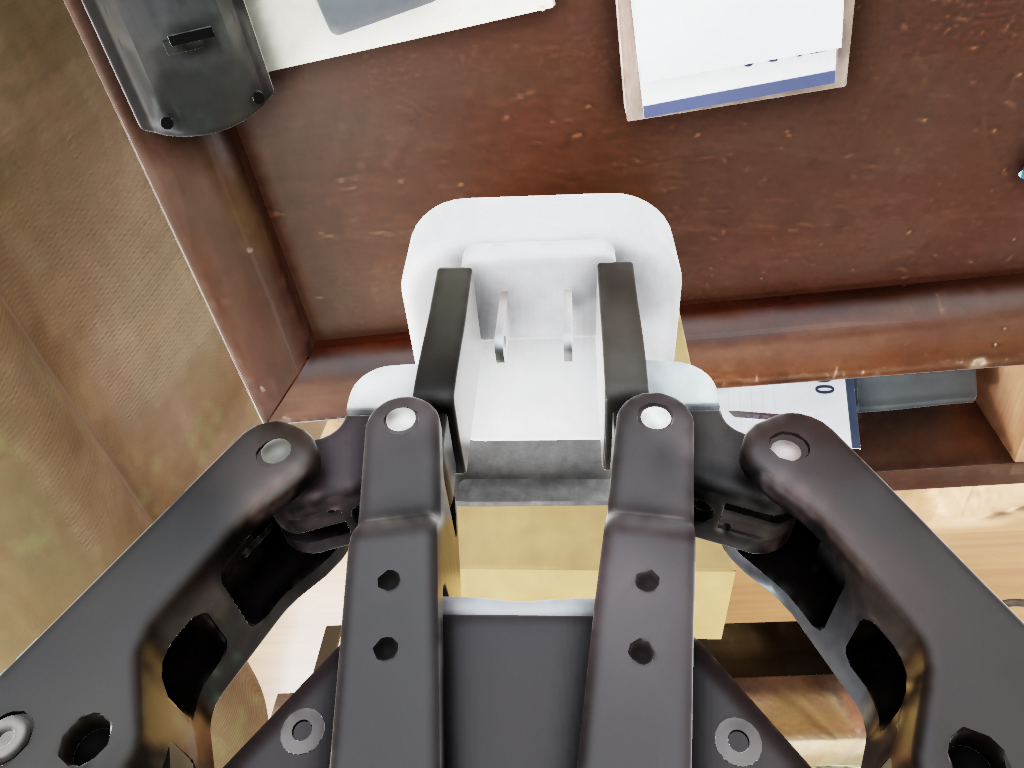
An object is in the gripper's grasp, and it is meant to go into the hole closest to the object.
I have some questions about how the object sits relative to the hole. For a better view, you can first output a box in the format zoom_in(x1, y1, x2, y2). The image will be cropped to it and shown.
zoom_in(330, 160, 840, 670)
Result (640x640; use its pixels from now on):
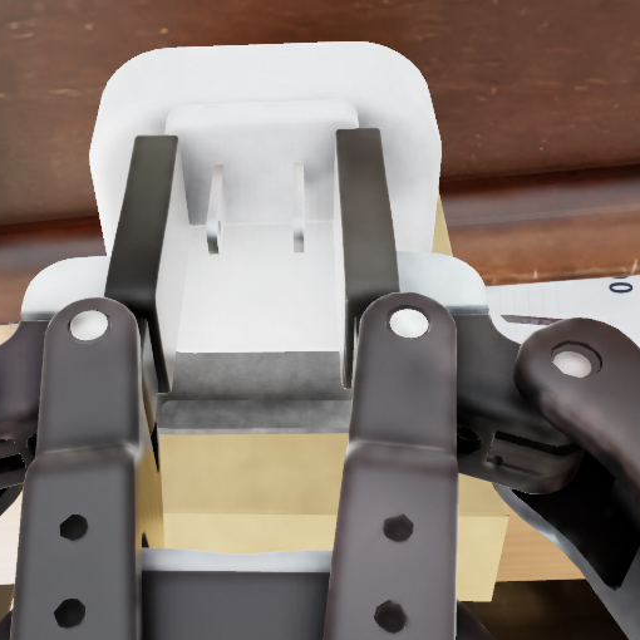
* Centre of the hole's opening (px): (283, 387)
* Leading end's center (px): (270, 318)
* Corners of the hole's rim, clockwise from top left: (155, 350), (416, 349), (427, 429), (142, 428)
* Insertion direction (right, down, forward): [0.06, 0.78, 0.63]
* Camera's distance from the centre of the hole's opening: 22.8 cm
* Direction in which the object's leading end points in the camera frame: [0.06, 0.71, 0.71]
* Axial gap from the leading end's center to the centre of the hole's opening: 32.5 mm
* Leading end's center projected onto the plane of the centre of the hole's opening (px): (274, 425)
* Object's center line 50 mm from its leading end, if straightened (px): (263, 103)
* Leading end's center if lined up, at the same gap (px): (281, 282)

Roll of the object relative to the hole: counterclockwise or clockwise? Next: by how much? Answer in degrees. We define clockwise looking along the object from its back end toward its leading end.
Clockwise, 0.5 degrees

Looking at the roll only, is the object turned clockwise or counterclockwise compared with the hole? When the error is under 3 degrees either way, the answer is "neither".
neither

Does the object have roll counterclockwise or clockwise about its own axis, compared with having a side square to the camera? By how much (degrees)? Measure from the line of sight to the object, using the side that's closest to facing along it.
Clockwise, 3.4 degrees

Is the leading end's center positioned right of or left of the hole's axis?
Left

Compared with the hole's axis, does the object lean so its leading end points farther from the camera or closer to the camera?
Farther

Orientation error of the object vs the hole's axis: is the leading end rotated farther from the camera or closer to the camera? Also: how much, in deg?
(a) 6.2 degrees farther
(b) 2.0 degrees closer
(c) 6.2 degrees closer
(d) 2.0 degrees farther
a

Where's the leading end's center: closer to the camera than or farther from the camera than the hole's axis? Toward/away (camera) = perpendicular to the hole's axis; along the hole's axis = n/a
Closer

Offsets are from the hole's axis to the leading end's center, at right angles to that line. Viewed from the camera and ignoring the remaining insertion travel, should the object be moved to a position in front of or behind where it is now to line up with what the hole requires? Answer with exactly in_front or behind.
behind

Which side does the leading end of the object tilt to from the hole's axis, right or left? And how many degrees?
Right, 0.4 degrees
